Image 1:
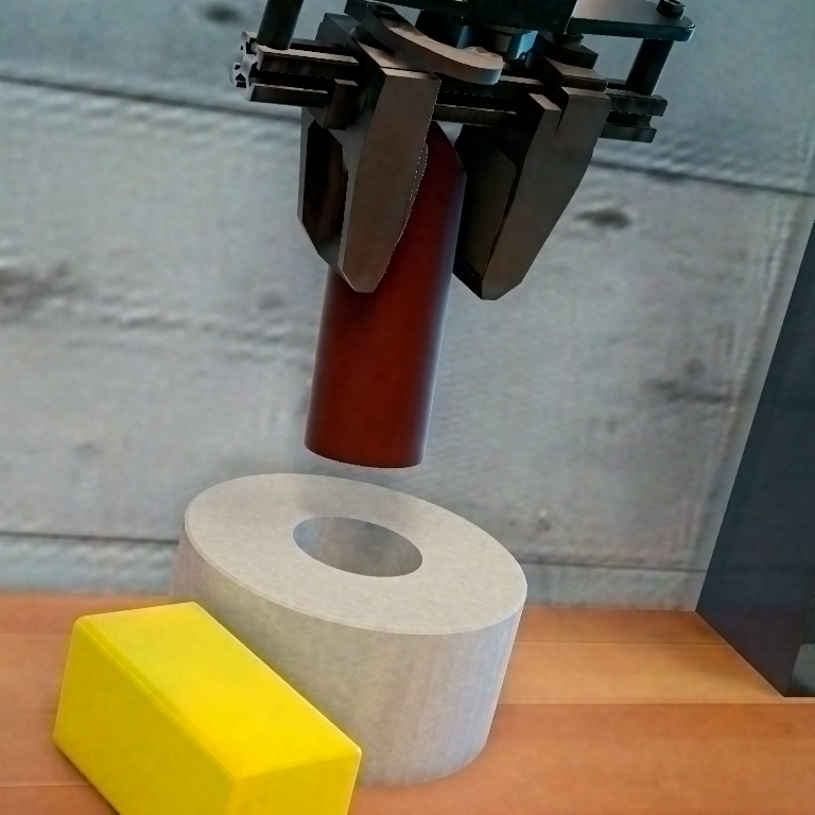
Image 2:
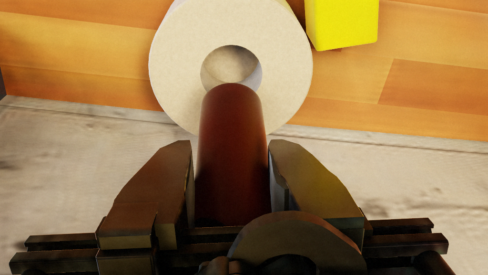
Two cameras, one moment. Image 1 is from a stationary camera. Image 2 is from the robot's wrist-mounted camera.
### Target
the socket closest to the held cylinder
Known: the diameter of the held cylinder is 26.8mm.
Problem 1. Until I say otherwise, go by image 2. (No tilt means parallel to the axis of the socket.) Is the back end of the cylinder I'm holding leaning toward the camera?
No.
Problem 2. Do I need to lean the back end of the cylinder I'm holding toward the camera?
Yes.
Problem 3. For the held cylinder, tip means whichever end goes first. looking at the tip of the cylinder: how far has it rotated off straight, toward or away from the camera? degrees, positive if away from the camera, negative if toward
-8°
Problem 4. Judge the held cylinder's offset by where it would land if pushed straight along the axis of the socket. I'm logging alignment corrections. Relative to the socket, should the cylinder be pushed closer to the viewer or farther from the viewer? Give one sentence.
It should be pushed closer to the viewer.
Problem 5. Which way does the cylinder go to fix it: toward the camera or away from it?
Toward the camera, 7.1 mm.
